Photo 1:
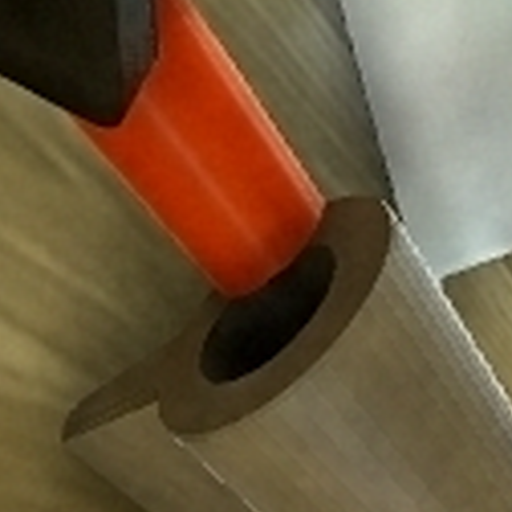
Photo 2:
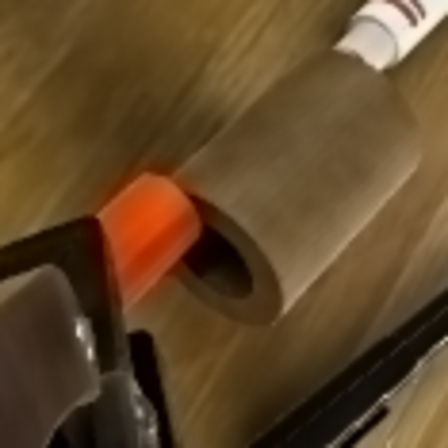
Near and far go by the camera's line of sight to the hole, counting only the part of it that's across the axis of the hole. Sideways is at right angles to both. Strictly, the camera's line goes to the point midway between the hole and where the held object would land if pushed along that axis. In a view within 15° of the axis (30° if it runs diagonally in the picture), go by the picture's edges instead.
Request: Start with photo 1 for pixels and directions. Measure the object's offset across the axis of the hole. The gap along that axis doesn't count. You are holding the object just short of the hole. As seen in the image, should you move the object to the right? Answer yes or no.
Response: No

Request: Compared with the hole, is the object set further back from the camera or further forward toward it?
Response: Further back

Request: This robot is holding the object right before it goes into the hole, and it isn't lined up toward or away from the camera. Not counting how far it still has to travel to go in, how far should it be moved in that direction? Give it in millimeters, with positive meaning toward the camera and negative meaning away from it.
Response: +10.5 mm
